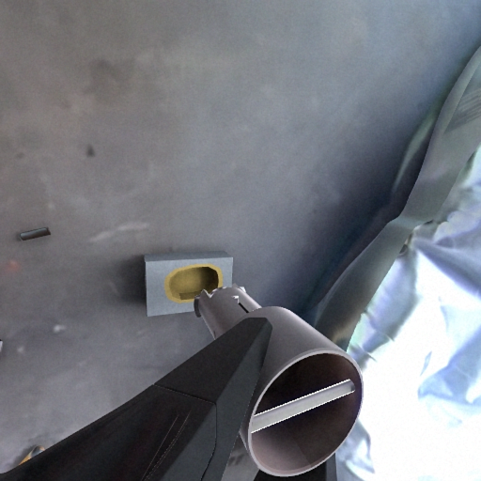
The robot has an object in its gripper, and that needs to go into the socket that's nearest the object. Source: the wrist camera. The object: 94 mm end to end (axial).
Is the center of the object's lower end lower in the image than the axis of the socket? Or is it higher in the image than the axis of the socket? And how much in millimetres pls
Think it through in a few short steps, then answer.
Leading end at (219, 300), socket at (194, 283)
Gap along the axis ≈ 28.6 mm
Pushed straight in, it lands at (209, 285)
Its miss has a component of 3.7 px down in the image
Scale that way ≈ 1.34 px/mm
Offset = 3.7 / 1.34 = 2.8 mm
=> lower, 2.8 mm
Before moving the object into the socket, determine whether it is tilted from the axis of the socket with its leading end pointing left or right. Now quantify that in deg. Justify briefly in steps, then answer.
Leading end at (219, 300)
50 mm back along its center line: (252, 340)
If it were straight, that would be at (249, 342)
The difference has a component of 2.6 px right
At about 2.09 px/mm, that's 2.6 / 2.09 = 1.2 mm
Its back end leans asin(1.2 / 50) = 1° that way, so its leading end points left
=> left, 1°
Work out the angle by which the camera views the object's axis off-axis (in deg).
28°
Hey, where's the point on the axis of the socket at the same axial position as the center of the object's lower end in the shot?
(203, 298)
